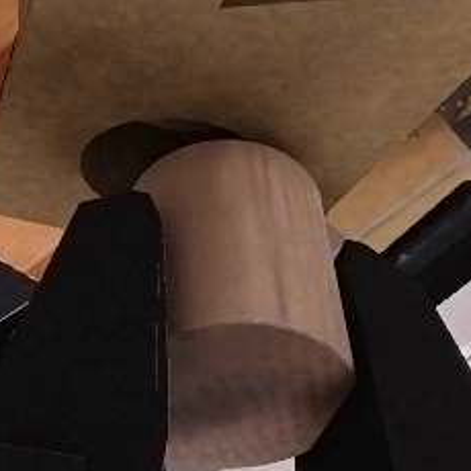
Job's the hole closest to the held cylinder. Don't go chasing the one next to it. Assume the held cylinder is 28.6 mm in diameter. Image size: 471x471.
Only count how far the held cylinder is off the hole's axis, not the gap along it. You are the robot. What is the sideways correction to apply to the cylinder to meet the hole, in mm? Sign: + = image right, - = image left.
-7.8 mm

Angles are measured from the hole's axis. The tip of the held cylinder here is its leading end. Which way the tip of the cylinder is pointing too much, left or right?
It points too much to the left.

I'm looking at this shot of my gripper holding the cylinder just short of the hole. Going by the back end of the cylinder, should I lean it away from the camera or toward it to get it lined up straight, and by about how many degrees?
Away from the camera, 16.4°

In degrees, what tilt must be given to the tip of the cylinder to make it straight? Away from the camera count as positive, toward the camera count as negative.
-16.4°

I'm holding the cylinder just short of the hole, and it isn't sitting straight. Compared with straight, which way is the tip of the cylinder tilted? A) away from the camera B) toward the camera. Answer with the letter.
A
